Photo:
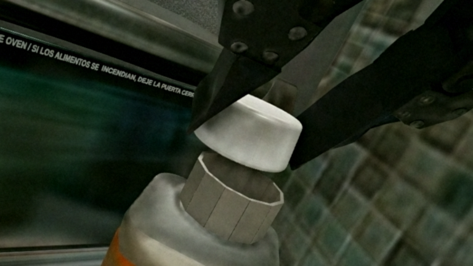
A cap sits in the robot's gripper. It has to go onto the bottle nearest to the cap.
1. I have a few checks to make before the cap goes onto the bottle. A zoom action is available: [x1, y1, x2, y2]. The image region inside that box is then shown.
[140, 70, 330, 260]
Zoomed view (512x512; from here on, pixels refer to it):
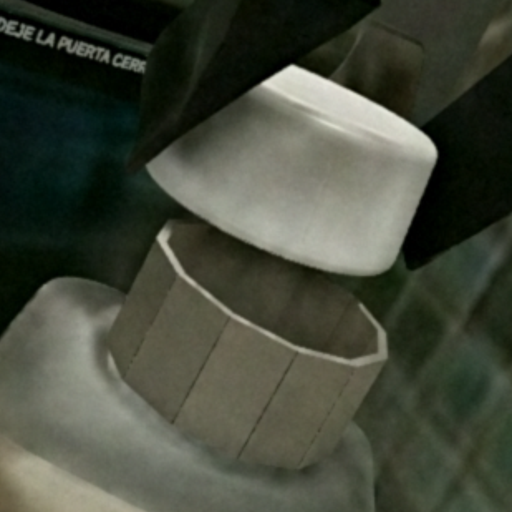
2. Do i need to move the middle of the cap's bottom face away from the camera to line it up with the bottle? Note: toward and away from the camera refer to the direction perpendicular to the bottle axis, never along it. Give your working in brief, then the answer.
Lower end at (266,212), bottle at (275,287)
Gap along the axis ≈ 4.4 mm
Pushed straight on, it lands at (253,236)
Its miss has a component of 34.4 px away from the camera
Scale that way ≈ 2.08 px/mm
Offset = 34.4 / 2.08 = 16.5 mm
=> No
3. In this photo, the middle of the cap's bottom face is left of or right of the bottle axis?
Left
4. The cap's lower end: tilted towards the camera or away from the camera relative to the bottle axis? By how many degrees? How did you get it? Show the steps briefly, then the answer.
Lower end at (266,212)
20 mm back along its center line: (318,95)
If it were straight, that would be at (326,100)
The difference has a component of 0.4 px away from the camera
At about 1.05 px/mm, that's 0.4 / 1.05 = 0.4 mm
Its rear end leans asin(0.4 / 20) = 1° that way, so its lower end points towards the camera
=> 1 degree towards
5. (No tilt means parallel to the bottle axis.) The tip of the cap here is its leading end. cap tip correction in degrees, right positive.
-4
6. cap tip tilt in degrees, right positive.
4
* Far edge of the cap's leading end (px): (283,186)
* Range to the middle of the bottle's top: 15.4 cm
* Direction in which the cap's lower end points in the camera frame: [-0.39, 0.89, 0.22]
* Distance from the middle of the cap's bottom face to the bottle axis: 17.8 mm
